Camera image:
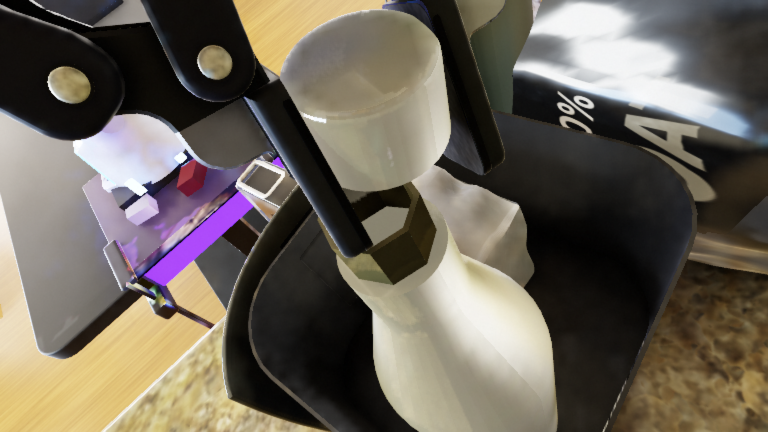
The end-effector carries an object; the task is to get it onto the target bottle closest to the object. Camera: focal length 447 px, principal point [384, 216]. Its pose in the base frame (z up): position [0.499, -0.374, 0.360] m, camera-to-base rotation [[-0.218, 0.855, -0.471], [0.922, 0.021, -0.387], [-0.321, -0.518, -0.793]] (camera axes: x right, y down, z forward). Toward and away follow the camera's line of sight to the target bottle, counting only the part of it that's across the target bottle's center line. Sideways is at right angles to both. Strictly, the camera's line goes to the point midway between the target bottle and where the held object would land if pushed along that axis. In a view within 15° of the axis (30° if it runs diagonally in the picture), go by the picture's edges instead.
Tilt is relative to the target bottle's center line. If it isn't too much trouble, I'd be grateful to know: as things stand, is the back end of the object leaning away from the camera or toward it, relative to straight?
Toward
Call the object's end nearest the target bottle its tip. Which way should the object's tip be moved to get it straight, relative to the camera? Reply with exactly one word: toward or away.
toward
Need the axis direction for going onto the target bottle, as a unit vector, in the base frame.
[0.00, 0.00, -1.00]
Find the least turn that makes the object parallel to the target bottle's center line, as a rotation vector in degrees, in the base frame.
[8, 1, 0]
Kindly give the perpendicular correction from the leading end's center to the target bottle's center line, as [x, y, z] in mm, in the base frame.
[10.3, -5.2, 0.0]
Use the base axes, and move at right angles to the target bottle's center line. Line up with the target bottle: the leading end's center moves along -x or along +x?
+x
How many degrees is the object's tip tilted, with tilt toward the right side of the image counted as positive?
-6.9°
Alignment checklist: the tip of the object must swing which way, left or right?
right
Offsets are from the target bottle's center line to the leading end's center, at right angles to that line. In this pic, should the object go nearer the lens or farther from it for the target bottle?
Nearer
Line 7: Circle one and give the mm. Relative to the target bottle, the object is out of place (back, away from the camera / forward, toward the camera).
Back, away from the camera, 5.1 mm
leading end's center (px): [378, 133]
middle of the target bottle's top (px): [367, 206]
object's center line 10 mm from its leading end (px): [368, 98]
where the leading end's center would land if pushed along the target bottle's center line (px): [397, 170]
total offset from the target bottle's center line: 11.6 mm
